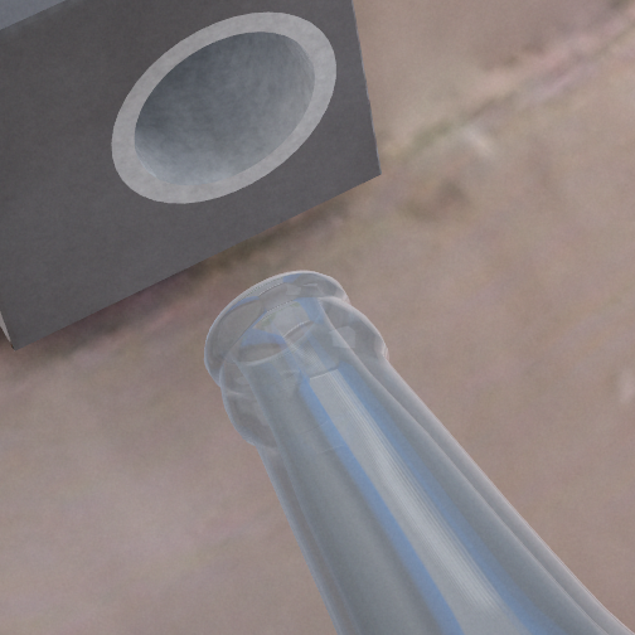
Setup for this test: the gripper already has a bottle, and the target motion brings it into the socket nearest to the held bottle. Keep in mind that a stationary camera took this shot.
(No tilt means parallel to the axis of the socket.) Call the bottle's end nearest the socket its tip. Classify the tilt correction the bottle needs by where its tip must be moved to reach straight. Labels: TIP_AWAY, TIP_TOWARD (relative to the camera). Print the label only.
TIP_AWAY
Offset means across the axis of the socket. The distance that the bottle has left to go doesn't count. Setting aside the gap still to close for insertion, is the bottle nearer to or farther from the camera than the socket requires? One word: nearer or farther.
farther
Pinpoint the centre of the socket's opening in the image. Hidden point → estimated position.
(225, 110)
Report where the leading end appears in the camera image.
(269, 320)
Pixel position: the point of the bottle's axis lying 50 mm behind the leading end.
(407, 541)
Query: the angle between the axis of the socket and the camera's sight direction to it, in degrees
51 deg
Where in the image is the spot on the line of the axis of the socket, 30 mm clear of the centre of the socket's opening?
(302, 223)
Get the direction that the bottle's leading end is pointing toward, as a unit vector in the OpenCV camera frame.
[-0.47, -0.70, 0.54]
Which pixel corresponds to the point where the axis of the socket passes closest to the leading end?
(315, 242)
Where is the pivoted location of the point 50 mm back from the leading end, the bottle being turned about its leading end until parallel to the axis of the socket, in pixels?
(407, 532)
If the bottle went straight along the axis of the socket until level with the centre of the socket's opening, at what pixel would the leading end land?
(183, 187)
